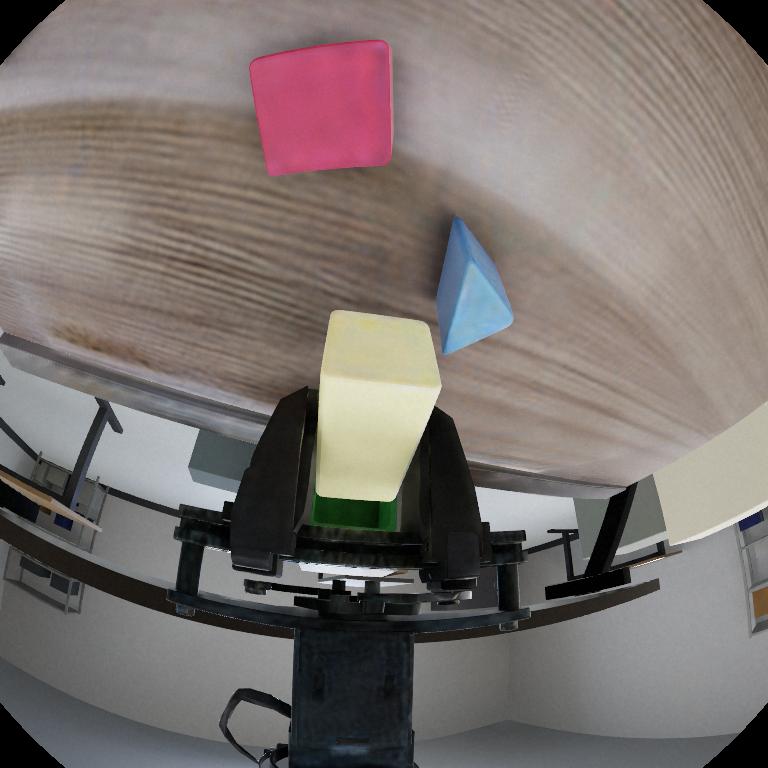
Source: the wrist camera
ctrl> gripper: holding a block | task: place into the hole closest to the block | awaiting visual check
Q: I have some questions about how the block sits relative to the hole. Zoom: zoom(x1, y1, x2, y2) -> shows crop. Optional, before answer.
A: zoom(170, 270, 490, 590)
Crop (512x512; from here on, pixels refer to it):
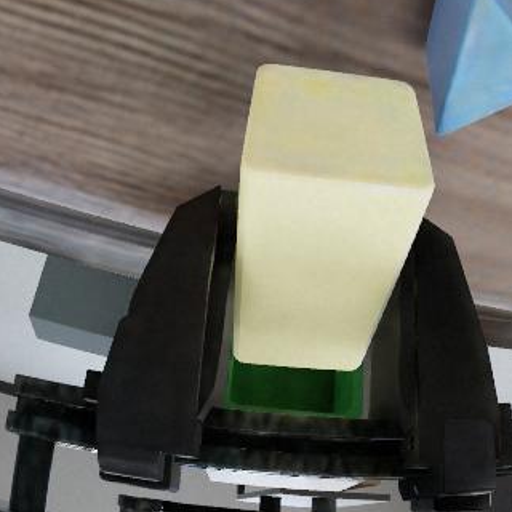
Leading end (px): (298, 314)
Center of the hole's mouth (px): (293, 350)
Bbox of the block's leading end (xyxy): [231, 259, 361, 373]
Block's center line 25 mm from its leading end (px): (311, 251)
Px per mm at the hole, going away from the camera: 3.4
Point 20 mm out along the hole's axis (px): (302, 324)
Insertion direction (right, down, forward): [-0.18, 0.59, 0.79]
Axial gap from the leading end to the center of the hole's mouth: 22 mm
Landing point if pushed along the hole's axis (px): (289, 343)
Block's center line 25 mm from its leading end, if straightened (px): (312, 267)

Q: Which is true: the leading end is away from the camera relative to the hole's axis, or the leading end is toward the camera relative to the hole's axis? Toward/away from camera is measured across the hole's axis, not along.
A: Away

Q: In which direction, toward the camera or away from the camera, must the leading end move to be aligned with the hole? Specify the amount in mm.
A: 2 mm toward

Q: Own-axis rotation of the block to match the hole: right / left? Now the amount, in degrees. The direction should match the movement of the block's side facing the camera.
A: 1.4° left

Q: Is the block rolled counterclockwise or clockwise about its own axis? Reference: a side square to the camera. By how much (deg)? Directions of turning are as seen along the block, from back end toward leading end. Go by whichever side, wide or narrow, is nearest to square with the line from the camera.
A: 8.9° counterclockwise

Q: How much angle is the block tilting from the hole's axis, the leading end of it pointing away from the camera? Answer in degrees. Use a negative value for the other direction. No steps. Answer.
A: -8.7

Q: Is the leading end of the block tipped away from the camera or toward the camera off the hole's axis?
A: Toward

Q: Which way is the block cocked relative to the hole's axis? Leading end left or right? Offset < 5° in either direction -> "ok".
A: ok

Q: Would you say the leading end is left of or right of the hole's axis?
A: Left
